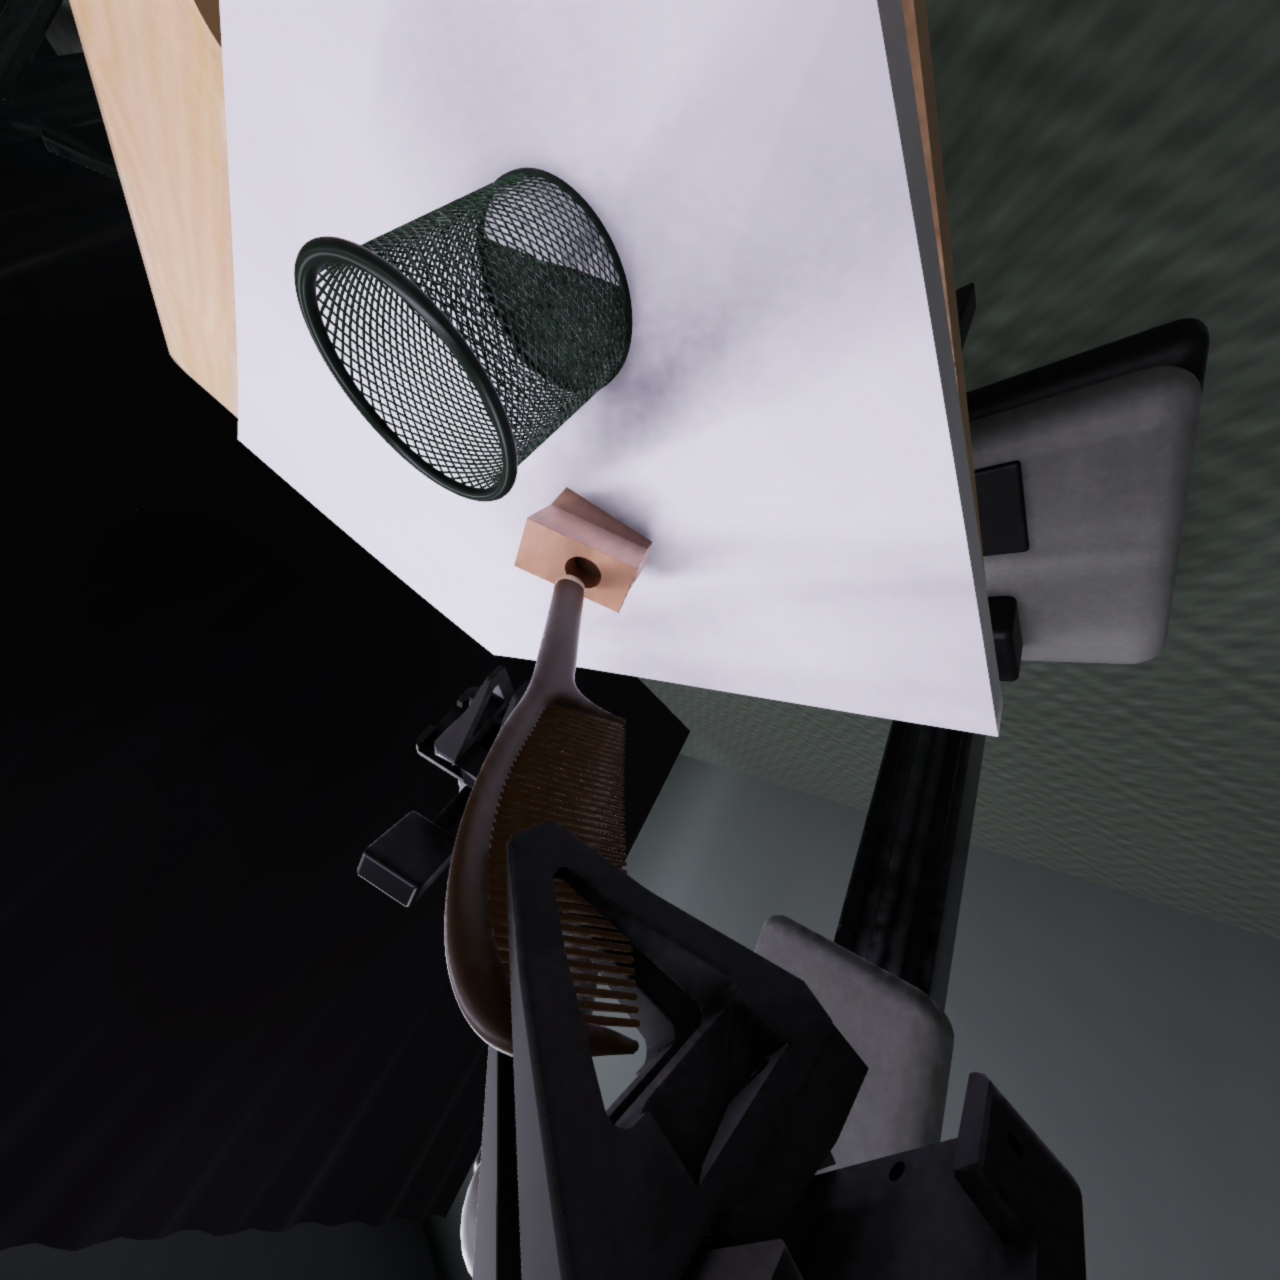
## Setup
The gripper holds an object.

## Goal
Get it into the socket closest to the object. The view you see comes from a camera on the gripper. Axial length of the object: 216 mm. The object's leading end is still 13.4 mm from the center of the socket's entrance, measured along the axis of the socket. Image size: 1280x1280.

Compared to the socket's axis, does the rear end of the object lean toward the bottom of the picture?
Yes
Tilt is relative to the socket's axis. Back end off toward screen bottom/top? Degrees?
Toward screen bottom, 4.8°
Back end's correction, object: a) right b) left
b
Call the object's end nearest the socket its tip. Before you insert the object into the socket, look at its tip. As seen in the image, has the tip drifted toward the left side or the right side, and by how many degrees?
The left side, 11.6 degrees
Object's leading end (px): [570, 583]
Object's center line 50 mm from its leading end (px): [563, 624]
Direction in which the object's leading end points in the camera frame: [-0.06, -0.55, 0.84]
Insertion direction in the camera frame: [0.14, -0.47, 0.87]
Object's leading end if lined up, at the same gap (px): [577, 579]
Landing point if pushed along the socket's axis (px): [576, 576]
